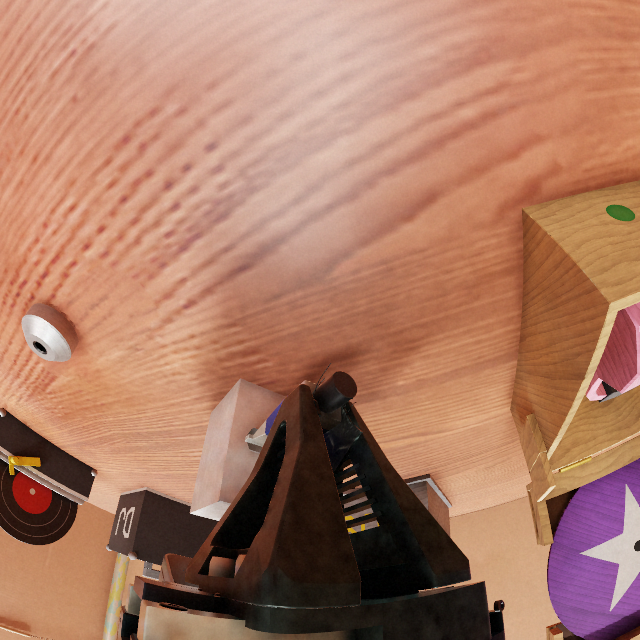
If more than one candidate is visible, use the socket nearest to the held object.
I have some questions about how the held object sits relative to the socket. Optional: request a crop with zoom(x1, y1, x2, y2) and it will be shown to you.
zoom(190, 320, 390, 520)
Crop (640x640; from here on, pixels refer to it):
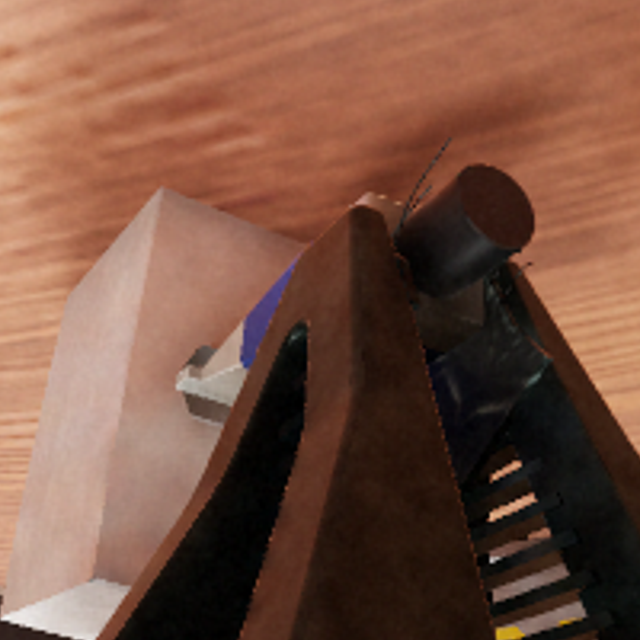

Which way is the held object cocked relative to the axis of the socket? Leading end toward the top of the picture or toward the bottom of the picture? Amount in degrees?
1° down

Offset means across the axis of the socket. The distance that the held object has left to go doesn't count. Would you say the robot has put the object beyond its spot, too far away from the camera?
No

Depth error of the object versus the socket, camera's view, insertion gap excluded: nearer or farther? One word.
nearer

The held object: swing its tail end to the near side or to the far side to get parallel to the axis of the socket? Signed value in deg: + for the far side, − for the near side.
0

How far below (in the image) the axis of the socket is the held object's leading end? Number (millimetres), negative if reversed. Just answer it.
0.1

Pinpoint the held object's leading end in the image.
(240, 402)

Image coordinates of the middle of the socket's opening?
(247, 396)

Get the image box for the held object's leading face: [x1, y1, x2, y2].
[174, 374, 304, 428]

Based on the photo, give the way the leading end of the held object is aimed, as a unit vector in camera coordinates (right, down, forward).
[-0.56, 0.61, 0.56]

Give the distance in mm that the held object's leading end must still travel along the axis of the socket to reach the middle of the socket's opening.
1.9 mm

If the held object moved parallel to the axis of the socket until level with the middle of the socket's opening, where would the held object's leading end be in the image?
(235, 406)

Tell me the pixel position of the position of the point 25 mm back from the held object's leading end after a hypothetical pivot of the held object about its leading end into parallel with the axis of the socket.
(323, 345)
